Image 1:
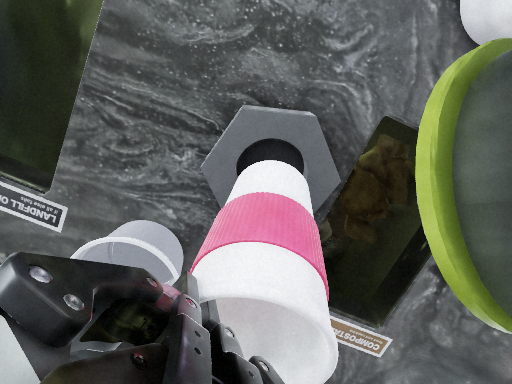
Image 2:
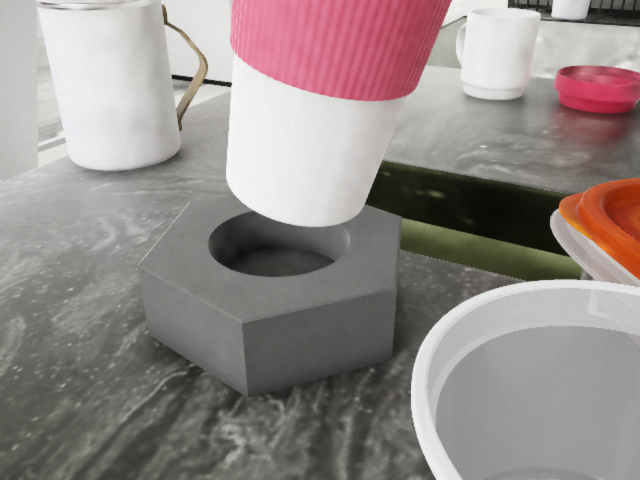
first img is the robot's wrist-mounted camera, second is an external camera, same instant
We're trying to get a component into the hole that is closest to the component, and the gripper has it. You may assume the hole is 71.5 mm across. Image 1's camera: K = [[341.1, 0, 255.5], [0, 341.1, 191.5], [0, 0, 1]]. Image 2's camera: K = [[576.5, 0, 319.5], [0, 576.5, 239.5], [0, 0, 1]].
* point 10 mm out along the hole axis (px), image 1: (271, 177)
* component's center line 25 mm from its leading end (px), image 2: (306, 140)
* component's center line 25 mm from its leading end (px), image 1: (269, 208)
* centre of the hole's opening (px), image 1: (271, 174)
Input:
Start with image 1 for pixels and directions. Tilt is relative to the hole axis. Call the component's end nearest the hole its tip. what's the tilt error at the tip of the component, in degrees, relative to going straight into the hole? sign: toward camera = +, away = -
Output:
+12°
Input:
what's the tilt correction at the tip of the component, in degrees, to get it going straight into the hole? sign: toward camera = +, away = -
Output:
-12°
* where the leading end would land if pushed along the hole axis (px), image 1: (270, 183)
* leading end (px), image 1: (271, 192)
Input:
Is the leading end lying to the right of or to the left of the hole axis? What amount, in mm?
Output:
2.0 mm left
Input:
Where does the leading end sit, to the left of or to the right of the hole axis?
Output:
left
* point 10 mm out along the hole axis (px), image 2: (278, 221)
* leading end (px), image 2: (296, 186)
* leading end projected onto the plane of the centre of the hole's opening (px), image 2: (297, 239)
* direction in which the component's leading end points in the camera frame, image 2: [-0.22, 0.78, 0.58]
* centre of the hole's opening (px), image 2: (279, 238)
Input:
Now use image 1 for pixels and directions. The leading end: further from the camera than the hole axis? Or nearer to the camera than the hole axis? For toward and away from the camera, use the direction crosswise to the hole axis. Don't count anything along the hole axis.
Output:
further
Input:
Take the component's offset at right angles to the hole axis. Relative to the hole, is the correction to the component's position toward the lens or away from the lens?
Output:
Toward the lens
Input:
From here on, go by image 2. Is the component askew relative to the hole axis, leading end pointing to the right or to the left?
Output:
left
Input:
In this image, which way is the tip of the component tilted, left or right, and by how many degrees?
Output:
Left, 12 degrees
